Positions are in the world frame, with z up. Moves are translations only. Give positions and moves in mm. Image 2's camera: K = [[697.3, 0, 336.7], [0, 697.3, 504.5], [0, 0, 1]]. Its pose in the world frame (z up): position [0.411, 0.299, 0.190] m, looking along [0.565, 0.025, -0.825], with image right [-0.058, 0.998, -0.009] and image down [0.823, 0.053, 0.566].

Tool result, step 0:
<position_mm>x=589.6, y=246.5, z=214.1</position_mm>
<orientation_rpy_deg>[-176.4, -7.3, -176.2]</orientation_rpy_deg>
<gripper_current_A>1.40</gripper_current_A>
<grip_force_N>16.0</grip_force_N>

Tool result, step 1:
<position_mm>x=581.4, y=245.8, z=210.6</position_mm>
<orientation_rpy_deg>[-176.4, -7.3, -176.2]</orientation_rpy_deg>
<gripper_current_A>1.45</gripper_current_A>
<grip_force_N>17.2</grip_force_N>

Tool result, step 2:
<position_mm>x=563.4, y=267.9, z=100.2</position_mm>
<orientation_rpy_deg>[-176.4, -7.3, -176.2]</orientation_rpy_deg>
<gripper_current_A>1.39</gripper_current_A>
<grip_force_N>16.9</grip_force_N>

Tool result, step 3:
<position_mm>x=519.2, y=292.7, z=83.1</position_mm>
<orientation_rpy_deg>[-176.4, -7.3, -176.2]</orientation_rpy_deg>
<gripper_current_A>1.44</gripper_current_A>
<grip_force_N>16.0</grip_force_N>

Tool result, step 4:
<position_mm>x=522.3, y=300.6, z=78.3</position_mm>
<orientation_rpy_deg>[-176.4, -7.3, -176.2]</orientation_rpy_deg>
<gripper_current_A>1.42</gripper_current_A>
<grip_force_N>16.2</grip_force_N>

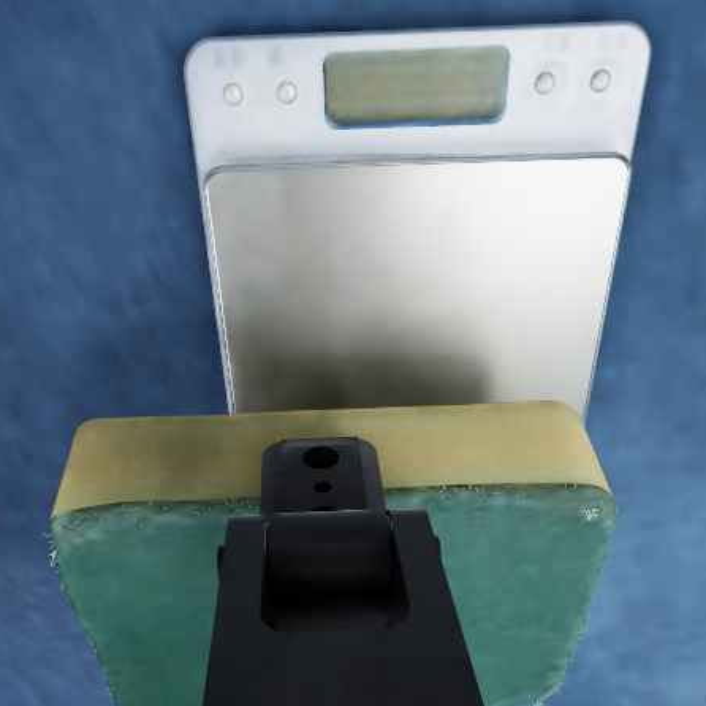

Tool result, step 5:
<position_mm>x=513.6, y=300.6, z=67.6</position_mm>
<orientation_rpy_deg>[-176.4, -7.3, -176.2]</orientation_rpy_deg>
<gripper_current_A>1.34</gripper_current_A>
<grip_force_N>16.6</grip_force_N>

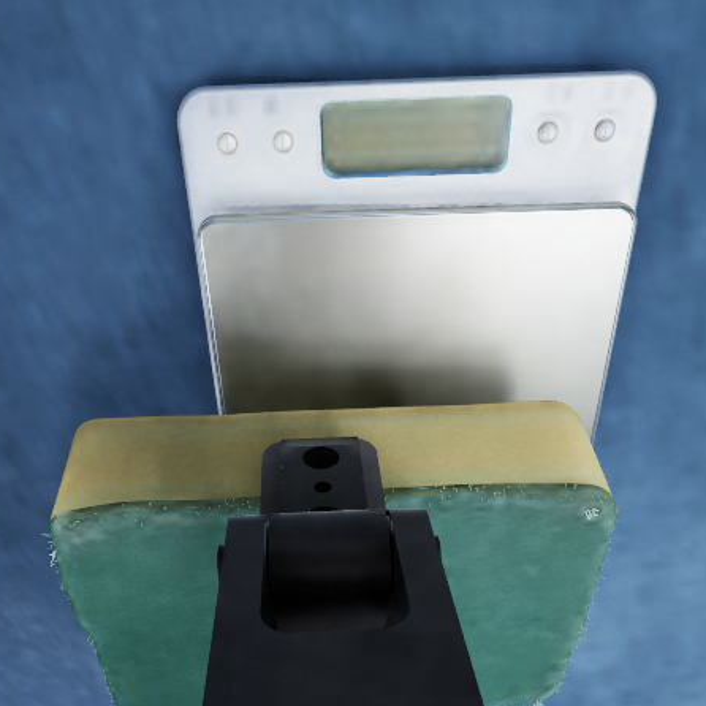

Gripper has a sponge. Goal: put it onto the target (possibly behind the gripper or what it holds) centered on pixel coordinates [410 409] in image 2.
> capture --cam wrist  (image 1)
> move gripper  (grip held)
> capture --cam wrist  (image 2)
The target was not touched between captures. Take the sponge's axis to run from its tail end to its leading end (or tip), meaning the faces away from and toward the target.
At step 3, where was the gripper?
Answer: x=519.2, y=292.7, z=83.1

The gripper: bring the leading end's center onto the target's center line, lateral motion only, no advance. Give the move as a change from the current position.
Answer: x=-19.3, y=18.1, z=0.0

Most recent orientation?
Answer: [-176.4, -7.3, -176.2]
